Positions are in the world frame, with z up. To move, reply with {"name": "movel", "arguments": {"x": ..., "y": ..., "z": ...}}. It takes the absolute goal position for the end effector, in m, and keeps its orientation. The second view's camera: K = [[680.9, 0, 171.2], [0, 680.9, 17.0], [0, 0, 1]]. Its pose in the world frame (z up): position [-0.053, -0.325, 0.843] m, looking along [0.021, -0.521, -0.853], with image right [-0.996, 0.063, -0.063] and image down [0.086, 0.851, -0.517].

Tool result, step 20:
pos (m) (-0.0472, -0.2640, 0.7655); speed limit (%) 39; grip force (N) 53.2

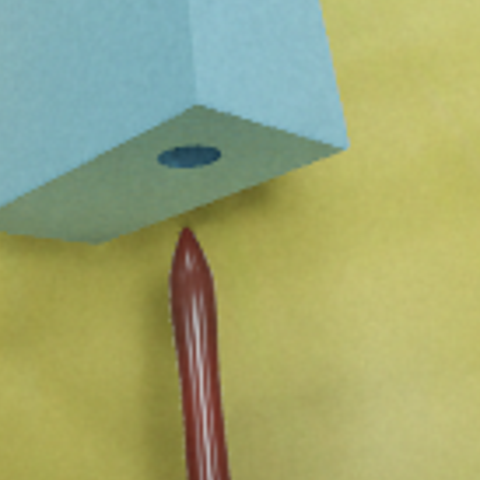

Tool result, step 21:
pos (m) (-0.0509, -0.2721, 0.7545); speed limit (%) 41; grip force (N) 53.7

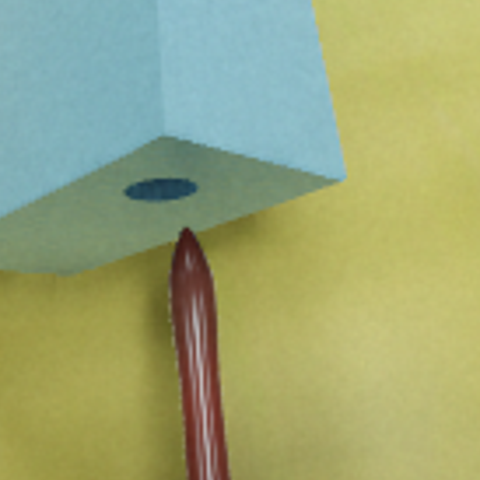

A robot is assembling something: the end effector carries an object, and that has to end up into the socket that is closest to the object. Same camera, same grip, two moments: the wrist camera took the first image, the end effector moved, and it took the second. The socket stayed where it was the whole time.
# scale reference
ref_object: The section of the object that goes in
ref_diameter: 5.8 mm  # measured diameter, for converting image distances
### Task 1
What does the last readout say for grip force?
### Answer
53.7 N
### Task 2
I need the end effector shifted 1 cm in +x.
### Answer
{"name": "movel", "arguments": {"x": -0.0409, "y": -0.2721, "z": 0.7545}}
